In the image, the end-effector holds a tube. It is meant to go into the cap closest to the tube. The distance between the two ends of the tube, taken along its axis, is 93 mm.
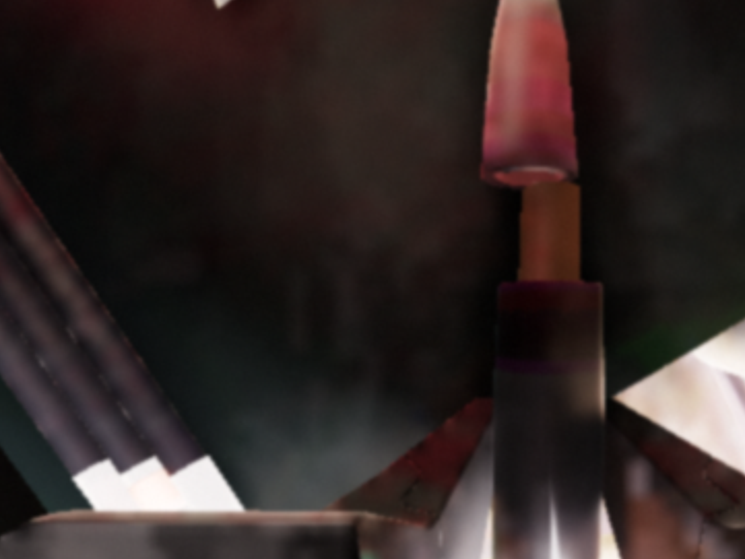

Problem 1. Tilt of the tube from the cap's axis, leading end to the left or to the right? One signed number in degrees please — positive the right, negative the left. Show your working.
Leading end at (550, 187)
50 mm back along its center line: (547, 432)
If it were straight, that would be at (548, 431)
The difference has a component of 0.8 px to the left
At about 4.78 px/mm, that's 0.8 / 4.78 = 0.2 mm
Its back end leans asin(0.2 / 50) = 0° that way
Final answer: 0
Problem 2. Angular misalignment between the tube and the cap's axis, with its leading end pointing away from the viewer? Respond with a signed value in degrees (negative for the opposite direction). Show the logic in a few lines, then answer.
If it were straight, the tube would be seen about 76° from end-on
It's seen about 75° from end-on
Its back end leans 76 - 75 = 1° toward the viewer, so its leading end points away from the viewer
Final answer: 1
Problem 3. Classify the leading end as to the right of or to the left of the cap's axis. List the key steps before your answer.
Leading end at (550, 187), cap at (529, 178)
Gap along the axis ≈ 1.8 mm
Pushed straight in, it lands at (550, 178)
Its miss has a component of 21.7 px to the right
Scale that way ≈ 5.0 px/mm
Offset = 21.7 / 5.0 = 4.3 mm
Final answer: Right
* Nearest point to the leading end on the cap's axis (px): (529, 187)
